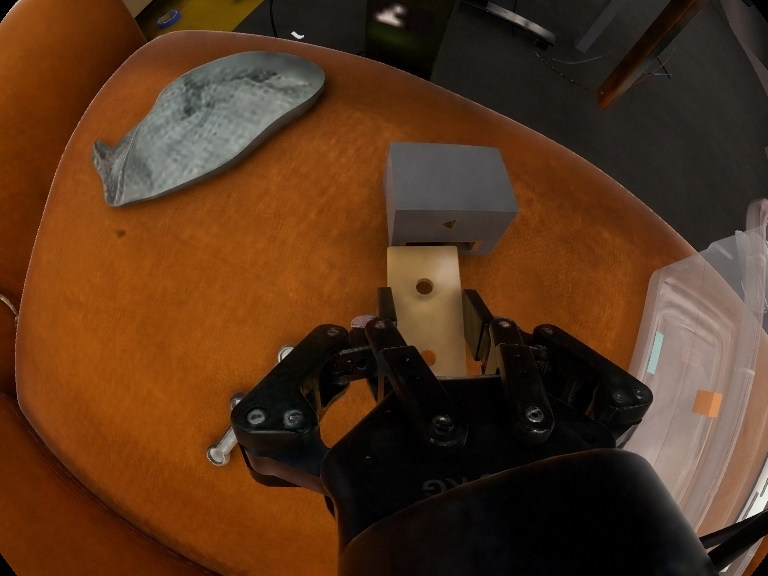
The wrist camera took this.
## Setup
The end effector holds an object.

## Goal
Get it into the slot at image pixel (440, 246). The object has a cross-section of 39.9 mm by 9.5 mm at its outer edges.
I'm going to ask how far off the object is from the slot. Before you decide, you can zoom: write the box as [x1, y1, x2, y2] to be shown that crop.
[330, 190, 520, 380]
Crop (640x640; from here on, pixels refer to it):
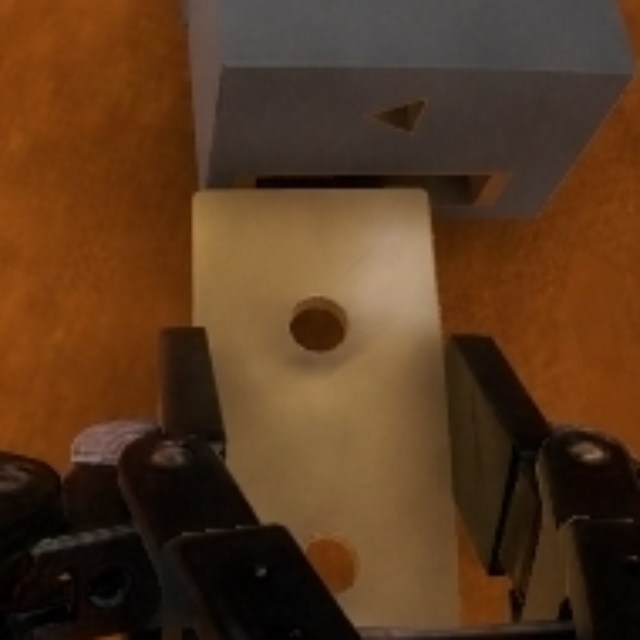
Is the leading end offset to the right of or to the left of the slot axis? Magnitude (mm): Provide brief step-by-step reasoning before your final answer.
Leading end at (309, 200), slot at (371, 190)
Gap along the axis ≈ 1.6 mm
Pushed straight in, it lands at (308, 192)
Its miss has a component of 62.3 px to the left
Scale that way ≈ 5.76 px/mm
Offset = 62.3 / 5.76 = 10.8 mm
=> left, 10.8 mm
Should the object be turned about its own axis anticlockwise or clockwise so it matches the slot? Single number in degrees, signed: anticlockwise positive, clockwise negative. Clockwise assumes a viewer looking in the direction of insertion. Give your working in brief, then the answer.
Across its leading end, its midline runs from (193, 202) to (423, 199)
Matched to the slot, that would run from (193, 197) to (421, 204)
So it's rolled about 5° anticlockwise
=> -5
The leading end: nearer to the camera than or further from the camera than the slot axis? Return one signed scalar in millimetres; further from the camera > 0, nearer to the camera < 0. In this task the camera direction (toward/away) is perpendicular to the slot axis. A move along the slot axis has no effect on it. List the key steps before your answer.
Leading end at (309, 200), slot at (371, 190)
Gap along the axis ≈ 1.6 mm
Pushed straight in, it lands at (308, 192)
Its miss has a component of 6.3 px nearer to the camera
Scale that way ≈ 2.71 px/mm
Offset = 6.3 / 2.71 = 2.3 mm
=> -2.3
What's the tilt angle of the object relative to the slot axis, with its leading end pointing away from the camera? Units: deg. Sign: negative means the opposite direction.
-1
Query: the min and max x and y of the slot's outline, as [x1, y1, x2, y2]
[250, 174, 491, 207]
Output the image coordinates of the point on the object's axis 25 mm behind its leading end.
(316, 337)
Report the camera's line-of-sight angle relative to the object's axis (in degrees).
63 degrees
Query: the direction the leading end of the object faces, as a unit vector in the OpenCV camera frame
[0.00, -0.94, 0.35]
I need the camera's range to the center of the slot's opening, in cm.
18.9 cm
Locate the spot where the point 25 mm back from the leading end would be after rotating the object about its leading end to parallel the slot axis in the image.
(324, 336)
